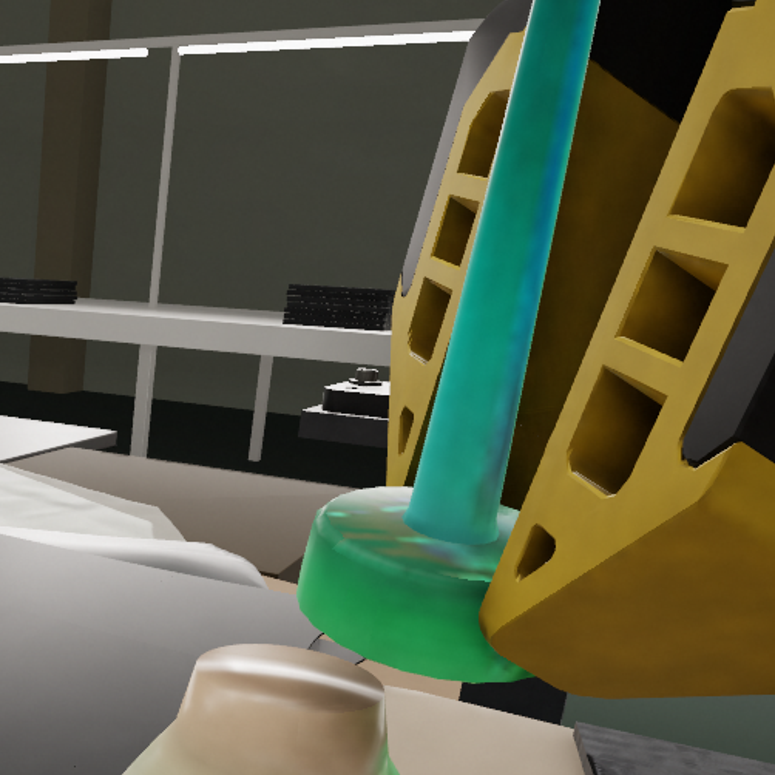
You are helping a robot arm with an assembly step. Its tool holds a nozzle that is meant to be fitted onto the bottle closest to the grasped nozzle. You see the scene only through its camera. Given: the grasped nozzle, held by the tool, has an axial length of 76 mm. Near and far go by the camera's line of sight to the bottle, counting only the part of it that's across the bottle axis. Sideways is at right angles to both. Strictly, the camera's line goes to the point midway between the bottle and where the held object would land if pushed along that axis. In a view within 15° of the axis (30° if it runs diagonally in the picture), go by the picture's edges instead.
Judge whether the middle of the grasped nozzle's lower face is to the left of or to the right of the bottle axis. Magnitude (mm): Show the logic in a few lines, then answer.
Bottom at (424, 620), bottle at (288, 675)
Gap along the axis ≈ 9.4 mm
Pushed straight on, it lands at (411, 689)
Its miss has a component of 124.5 px right
Scale that way ≈ 8.13 px/mm
Offset = 124.5 / 8.13 = 15.3 mm
=> right, 15.3 mm

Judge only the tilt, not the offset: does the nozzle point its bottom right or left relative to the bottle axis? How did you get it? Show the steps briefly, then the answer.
Bottom at (424, 620)
50 mm back along its center line: (535, 200)
If it were straight, that would be at (500, 198)
The difference has a component of 30.5 px right
At about 10.07 px/mm, that's 30.5 / 10.07 = 3.0 mm
Its top leans asin(3.0 / 50) = 3° that way, so its bottom points left
=> left

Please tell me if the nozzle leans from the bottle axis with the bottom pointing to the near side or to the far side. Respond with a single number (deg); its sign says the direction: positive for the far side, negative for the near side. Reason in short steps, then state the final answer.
If it were straight, the nozzle would be seen about 74° from end-on
It's seen about 65° from end-on
Its top leans 74 - 65 = 9° to the near side, so its bottom points to the far side
=> 9
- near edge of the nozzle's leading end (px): (420, 680)
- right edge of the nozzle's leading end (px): (562, 648)
